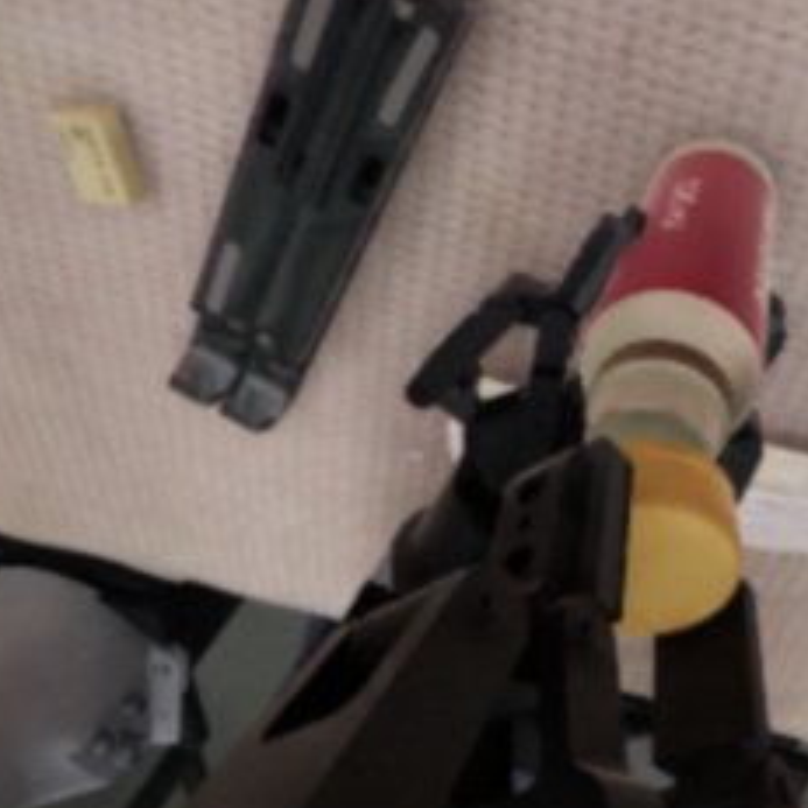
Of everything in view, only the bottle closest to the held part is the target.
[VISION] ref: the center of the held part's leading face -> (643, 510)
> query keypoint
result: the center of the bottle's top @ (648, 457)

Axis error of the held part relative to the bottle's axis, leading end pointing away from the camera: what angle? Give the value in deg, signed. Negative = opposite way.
2

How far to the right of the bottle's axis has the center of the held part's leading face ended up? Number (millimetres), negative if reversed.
2

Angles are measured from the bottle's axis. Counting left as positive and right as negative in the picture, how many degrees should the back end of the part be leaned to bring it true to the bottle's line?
11°

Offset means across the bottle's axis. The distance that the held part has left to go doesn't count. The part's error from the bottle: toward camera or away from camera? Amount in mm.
Toward camera, 8 mm.

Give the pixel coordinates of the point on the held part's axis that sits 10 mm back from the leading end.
(644, 545)

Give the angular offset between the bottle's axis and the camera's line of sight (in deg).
43°

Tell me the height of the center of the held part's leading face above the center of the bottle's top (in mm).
25 mm

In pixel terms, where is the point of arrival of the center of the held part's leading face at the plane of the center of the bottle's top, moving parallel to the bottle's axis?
(660, 434)

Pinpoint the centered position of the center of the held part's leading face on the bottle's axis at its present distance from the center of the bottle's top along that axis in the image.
(630, 533)
